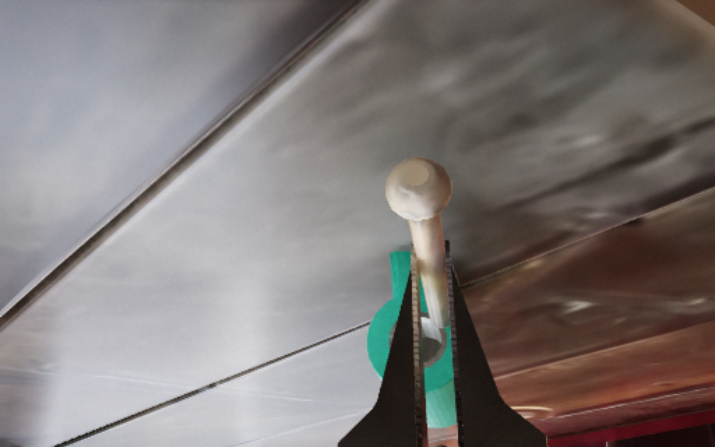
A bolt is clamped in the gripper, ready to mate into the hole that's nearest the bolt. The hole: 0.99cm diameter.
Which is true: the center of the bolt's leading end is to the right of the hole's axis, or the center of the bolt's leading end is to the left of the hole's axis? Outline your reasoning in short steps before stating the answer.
Leading end at (442, 317), hole at (417, 339)
Gap along the axis ≈ 3.8 mm
Pushed straight in, it lands at (444, 323)
Its miss has a component of 30.4 px right
Scale that way ≈ 4.91 px/mm
Offset = 30.4 / 4.91 = 6.2 mm
=> right
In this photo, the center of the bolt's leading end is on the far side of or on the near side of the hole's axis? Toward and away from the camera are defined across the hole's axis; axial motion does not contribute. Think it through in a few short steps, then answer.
Leading end at (442, 317), hole at (417, 339)
Gap along the axis ≈ 3.8 mm
Pushed straight in, it lands at (444, 323)
Its miss has a component of 7.0 px to the far side
Scale that way ≈ 4.74 px/mm
Offset = 7.0 / 4.74 = 1.5 mm
=> far side
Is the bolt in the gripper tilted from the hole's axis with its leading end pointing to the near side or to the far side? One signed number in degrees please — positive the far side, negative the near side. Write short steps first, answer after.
If it were straight, the bolt would be seen about 18° from end-on
It's seen about 21° from end-on
Its rear end leans 21 - 18 = 3° to the far side, so its leading end points to the near side
=> -3
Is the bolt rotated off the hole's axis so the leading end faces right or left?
left
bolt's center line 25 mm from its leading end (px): (432, 264)
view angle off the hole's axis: 17°
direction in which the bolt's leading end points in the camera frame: [0.16, 0.47, 0.87]
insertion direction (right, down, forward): [0.19, 0.41, 0.89]
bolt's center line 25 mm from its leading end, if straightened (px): (429, 272)
